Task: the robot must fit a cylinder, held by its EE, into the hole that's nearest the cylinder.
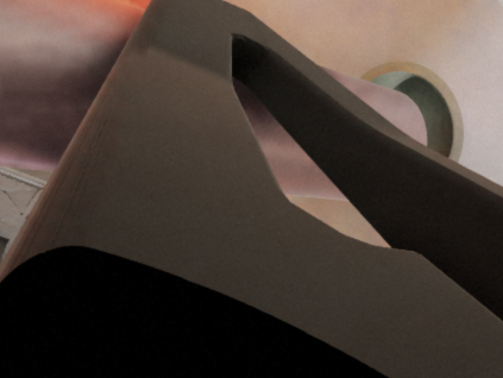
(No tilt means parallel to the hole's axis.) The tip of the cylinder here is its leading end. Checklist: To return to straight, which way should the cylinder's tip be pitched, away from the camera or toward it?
The tip should be pitched 10° away from the camera.
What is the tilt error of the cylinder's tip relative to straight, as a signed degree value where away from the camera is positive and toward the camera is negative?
-10°
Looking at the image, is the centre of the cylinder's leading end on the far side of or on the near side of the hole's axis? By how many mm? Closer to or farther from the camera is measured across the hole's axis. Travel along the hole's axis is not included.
2.1 mm to the near side
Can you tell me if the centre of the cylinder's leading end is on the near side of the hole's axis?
Yes
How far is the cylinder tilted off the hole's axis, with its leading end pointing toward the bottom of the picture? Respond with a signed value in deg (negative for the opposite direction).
11
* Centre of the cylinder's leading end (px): (379, 145)
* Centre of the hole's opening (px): (397, 131)
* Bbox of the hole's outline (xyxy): [347, 71, 453, 191]
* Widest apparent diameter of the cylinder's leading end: 115 px
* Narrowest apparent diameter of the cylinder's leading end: 87 px
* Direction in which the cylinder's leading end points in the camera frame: [0.68, 0.19, 0.70]
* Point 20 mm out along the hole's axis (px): (346, 134)
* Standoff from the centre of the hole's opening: 11.6 mm
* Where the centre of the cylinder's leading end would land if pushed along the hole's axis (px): (407, 142)
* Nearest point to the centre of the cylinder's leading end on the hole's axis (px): (369, 133)
